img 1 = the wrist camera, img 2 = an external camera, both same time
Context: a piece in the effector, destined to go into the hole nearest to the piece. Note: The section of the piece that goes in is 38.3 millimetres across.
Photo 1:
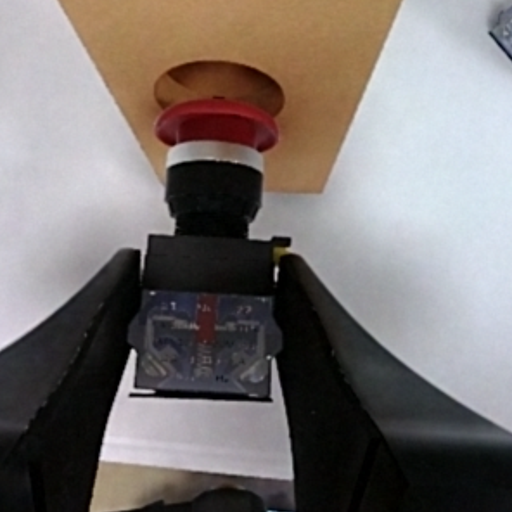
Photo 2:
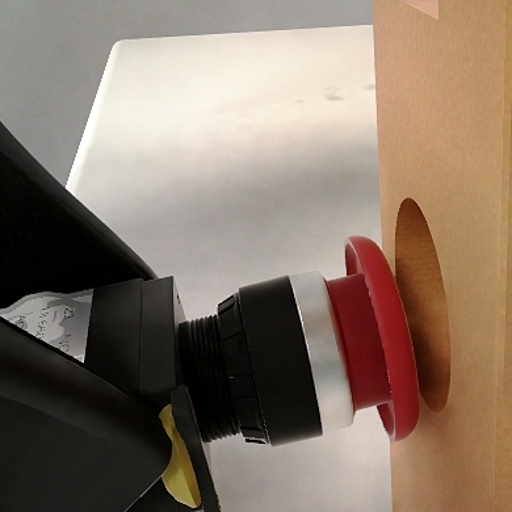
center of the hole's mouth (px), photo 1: (219, 99)
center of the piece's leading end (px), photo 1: (217, 119)
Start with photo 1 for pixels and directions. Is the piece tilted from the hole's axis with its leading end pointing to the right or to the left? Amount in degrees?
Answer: 1° left
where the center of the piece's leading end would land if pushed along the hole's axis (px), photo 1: (218, 108)
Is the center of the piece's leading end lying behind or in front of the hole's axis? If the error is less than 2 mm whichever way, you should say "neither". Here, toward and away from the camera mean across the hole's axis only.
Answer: behind
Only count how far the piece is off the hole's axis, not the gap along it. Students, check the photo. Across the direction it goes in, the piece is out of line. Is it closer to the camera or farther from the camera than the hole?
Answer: Farther
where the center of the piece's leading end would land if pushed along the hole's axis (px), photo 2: (419, 327)
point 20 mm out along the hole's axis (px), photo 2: (310, 319)
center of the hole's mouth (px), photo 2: (419, 304)
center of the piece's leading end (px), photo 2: (398, 330)
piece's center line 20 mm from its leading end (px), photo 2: (292, 356)
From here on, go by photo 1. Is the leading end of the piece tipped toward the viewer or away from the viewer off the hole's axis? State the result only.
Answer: toward
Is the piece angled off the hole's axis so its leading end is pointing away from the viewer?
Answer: no
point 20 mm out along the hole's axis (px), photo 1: (213, 160)
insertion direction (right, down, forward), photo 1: [0.07, -0.93, 0.37]
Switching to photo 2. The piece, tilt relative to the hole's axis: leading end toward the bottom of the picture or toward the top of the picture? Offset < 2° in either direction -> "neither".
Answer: up
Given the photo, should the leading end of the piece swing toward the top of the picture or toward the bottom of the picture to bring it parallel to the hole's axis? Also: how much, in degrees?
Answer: 5° down
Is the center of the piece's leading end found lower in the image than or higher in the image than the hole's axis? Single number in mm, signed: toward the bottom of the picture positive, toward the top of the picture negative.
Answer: 4
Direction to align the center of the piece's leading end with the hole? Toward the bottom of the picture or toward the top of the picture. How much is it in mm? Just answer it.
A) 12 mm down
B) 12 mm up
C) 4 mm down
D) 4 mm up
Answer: D
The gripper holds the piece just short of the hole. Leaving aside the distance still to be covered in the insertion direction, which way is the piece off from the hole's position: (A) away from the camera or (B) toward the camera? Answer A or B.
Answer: A
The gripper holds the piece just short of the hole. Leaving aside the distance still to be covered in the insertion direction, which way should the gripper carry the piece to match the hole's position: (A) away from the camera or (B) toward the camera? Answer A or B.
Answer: B
